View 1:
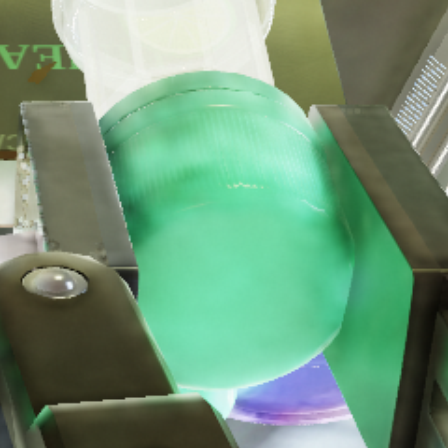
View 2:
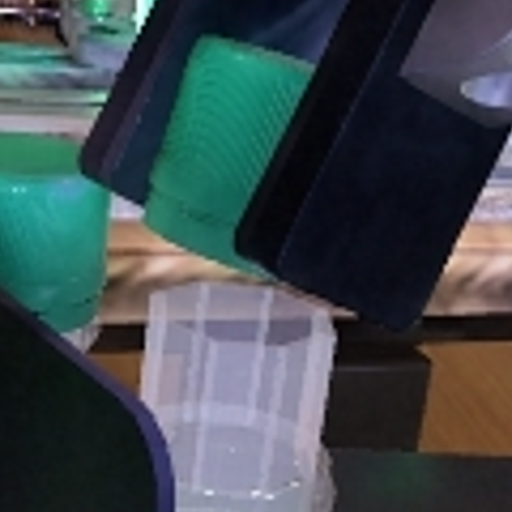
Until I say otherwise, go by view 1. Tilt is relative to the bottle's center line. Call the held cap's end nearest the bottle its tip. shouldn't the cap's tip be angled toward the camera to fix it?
yes

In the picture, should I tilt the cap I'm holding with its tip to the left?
No

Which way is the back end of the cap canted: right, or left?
It's canted right.

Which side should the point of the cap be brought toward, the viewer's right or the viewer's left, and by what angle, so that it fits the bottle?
The viewer's right, 2°
